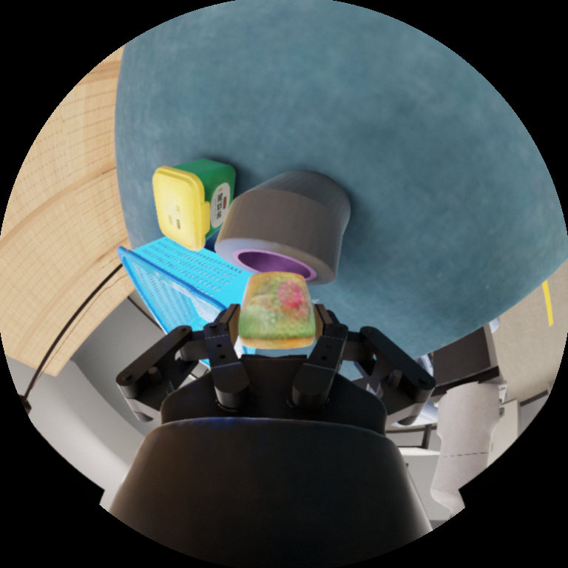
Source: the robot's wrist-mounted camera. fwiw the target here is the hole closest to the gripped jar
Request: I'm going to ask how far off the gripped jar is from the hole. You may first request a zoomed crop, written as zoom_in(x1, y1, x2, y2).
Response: zoom_in(210, 220, 340, 350)
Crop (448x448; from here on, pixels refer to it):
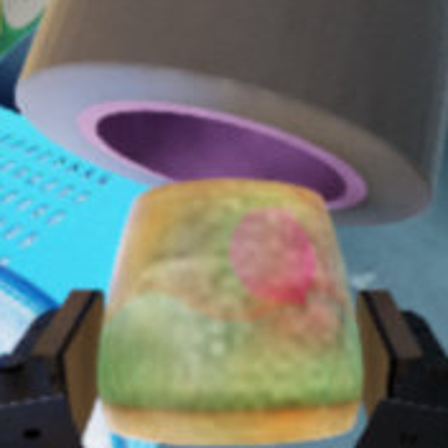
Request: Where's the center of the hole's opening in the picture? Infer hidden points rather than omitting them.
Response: x=219, y=163
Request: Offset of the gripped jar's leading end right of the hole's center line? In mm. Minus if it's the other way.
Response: 4.1
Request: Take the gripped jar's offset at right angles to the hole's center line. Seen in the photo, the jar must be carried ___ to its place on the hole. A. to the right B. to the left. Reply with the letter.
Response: B
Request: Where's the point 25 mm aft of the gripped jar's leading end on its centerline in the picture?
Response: x=229, y=307
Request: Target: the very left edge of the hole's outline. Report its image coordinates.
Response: x=96, y=132
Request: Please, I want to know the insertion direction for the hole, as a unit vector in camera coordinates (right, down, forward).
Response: [0.23, -0.95, 0.20]
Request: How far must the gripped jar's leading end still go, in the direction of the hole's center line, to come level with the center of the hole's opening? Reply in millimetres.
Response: 7.4 mm
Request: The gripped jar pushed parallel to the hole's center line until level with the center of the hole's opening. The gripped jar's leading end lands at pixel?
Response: x=236, y=170
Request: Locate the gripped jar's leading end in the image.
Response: x=228, y=200
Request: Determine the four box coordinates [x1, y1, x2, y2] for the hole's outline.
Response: [95, 110, 346, 204]
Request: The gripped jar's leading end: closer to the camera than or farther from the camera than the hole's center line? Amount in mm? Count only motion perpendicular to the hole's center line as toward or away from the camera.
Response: Unclear from this view: somewhere between 3.0 mm closer and 7.0 mm farther. A closer look or another angle would help.
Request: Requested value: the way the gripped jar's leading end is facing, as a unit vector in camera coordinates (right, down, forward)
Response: [-0.01, -0.98, 0.18]
